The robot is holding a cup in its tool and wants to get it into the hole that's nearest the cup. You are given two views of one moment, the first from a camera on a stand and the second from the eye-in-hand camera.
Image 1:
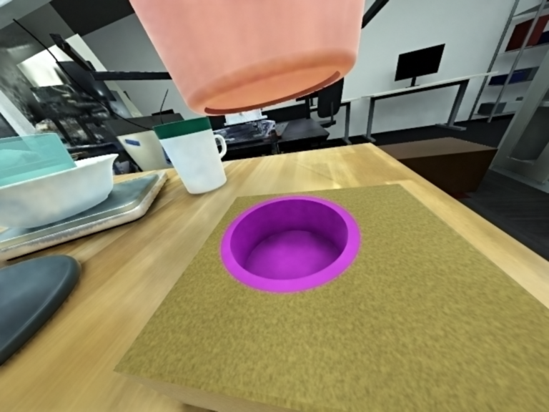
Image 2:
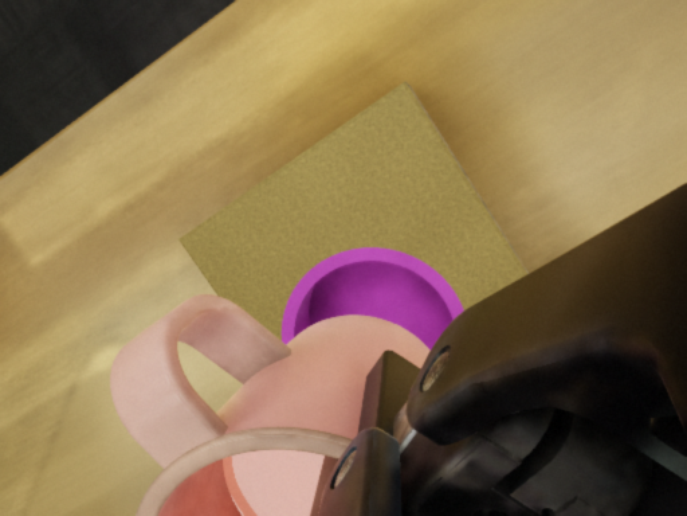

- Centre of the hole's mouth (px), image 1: x=286, y=227
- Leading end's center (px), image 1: x=270, y=97
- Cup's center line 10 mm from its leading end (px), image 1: x=261, y=55
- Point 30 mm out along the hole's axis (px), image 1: x=276, y=172
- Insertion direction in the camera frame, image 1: [0.17, 0.84, 0.51]
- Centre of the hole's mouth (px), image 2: x=373, y=339
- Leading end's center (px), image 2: x=361, y=393
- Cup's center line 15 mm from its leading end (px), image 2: x=351, y=424
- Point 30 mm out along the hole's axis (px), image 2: x=363, y=373
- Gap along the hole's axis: 56 mm
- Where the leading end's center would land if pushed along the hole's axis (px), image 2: x=380, y=326
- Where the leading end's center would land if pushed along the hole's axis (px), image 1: x=291, y=234

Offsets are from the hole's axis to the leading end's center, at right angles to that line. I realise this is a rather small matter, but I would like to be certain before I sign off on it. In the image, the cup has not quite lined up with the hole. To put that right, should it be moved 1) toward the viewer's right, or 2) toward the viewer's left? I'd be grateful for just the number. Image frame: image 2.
2

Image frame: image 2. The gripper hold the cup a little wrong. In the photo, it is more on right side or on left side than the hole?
Right side

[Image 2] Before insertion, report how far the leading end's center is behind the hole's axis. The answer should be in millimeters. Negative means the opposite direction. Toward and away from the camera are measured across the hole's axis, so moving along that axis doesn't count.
-6

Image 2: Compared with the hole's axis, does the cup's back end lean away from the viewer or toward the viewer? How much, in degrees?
6° away

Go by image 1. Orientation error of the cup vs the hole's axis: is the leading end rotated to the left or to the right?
Right

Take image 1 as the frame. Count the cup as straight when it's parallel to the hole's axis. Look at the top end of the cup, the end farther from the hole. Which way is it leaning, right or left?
Left
